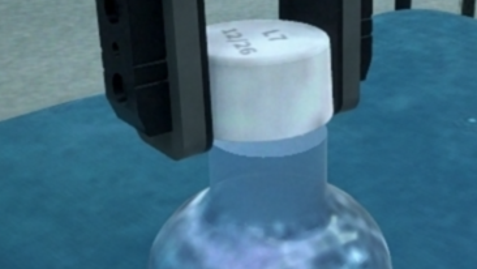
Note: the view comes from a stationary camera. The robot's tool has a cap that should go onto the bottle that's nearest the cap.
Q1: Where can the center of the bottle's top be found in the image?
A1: [267, 130]

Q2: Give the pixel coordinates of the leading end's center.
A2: [259, 114]

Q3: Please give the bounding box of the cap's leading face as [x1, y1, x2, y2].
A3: [183, 89, 333, 143]

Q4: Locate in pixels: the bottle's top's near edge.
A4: [268, 157]

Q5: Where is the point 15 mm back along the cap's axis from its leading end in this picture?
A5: [255, 48]

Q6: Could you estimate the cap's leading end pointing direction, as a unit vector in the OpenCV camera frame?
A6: [0.00, 0.95, 0.32]

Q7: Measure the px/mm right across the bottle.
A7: 4.6

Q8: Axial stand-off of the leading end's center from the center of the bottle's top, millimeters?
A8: 4.0 mm

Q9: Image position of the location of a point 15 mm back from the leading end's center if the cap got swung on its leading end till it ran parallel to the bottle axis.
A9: [258, 49]

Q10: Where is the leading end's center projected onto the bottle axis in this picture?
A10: [267, 113]

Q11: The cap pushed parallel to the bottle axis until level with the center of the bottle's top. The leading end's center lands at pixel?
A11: [259, 131]

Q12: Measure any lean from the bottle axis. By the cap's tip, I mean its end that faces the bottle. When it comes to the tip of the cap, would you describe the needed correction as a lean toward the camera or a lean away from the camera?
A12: Away

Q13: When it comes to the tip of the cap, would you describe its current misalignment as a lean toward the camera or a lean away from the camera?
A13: Toward

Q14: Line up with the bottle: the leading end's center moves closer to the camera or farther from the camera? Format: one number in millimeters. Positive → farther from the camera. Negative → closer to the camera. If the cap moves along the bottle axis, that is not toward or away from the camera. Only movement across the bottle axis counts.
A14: 0.1
